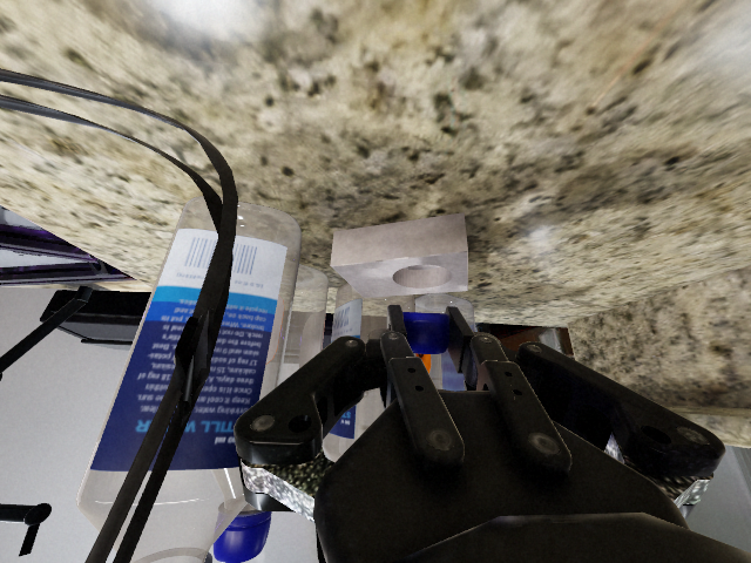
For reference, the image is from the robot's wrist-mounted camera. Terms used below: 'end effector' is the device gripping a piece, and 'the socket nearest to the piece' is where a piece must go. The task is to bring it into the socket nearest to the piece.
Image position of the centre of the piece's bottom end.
(423, 312)
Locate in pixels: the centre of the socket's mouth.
(421, 277)
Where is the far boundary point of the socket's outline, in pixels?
(422, 288)
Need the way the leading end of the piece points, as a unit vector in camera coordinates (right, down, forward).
[0.04, -0.99, 0.10]
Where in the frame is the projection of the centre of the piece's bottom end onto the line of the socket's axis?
(422, 311)
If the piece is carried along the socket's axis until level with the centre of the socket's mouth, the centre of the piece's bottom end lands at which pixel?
(422, 278)
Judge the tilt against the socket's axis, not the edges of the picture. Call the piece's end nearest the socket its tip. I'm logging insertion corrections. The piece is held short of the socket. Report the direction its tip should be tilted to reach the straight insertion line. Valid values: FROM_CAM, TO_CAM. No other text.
FROM_CAM
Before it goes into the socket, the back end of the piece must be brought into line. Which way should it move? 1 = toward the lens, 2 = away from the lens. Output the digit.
1
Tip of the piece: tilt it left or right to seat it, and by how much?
Left by 3°
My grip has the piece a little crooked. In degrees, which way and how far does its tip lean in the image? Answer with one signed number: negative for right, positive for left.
-3°
